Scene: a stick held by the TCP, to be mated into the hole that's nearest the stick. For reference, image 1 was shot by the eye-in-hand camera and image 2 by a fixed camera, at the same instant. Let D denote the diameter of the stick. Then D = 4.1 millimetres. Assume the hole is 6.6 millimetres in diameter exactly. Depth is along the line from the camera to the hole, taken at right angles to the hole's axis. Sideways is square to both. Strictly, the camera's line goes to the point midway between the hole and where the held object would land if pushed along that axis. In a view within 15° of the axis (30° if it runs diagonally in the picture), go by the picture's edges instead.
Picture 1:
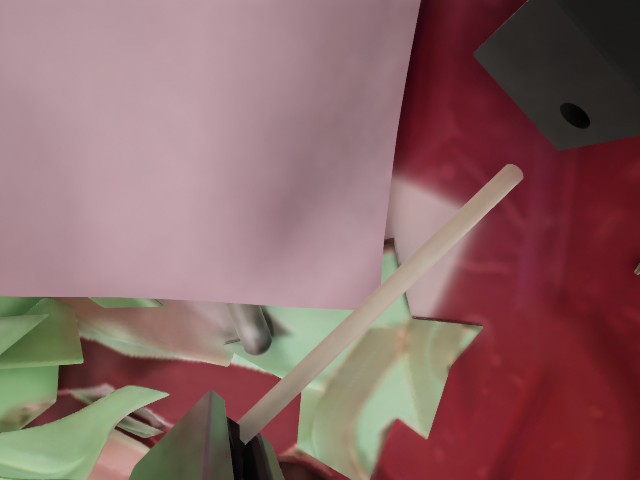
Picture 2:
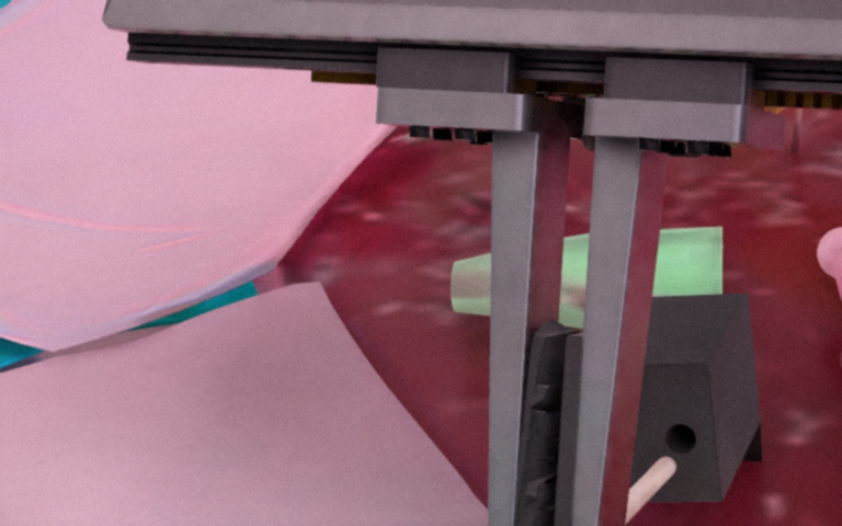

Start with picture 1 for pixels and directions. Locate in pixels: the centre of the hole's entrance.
x=574, y=115
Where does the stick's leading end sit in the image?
x=515, y=170
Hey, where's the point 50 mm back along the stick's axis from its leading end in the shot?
x=332, y=345
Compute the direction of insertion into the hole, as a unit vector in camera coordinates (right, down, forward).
[0.72, -0.69, -0.08]
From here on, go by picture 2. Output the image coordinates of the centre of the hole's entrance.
x=680, y=438
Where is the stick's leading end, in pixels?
x=667, y=465
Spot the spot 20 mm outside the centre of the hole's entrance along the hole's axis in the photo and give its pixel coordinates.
x=661, y=473
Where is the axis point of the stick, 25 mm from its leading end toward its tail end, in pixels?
x=637, y=496
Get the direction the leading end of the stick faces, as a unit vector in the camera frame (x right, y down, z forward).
[0.34, -0.16, 0.93]
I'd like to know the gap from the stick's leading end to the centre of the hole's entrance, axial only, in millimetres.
15 mm
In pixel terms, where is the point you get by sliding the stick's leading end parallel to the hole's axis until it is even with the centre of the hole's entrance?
x=681, y=440
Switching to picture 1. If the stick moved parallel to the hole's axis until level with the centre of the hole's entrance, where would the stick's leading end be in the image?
x=574, y=116
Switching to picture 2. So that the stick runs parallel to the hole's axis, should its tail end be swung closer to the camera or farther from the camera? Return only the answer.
farther
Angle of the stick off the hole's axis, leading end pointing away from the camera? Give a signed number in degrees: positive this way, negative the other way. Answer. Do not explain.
+6
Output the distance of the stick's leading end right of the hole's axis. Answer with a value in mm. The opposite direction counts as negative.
0
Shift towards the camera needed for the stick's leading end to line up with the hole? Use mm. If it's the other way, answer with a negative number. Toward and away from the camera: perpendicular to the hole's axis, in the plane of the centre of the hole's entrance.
0
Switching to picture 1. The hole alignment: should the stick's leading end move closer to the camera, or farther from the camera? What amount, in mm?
0 mm
